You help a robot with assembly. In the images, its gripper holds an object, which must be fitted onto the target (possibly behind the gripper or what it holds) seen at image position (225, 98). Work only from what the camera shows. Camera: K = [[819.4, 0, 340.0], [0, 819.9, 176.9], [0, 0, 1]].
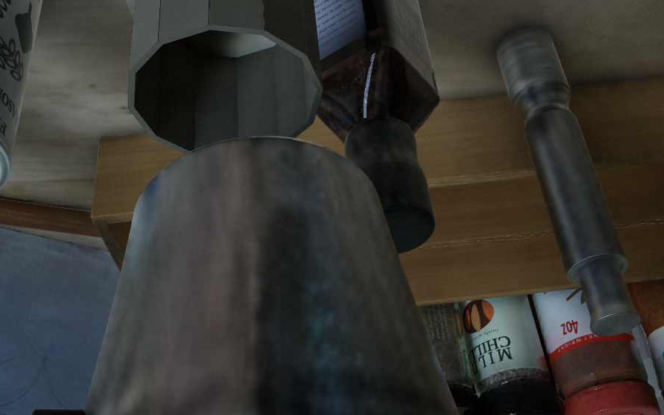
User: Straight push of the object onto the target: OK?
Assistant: Not yet. Tilt the object's rear end 4° away from the camera, pivoting on its leading end. Move the object 6.2 mm left. Then push it straight on.
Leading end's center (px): [259, 223]
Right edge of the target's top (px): [322, 97]
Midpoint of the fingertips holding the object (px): [270, 411]
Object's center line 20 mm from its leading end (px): [262, 309]
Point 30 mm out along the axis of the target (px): [226, 210]
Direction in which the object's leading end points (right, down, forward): [-0.10, -0.74, 0.67]
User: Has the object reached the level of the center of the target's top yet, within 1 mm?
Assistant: No
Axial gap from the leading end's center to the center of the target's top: 33.2 mm
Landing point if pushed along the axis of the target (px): [254, 98]
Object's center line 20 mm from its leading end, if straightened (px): [262, 314]
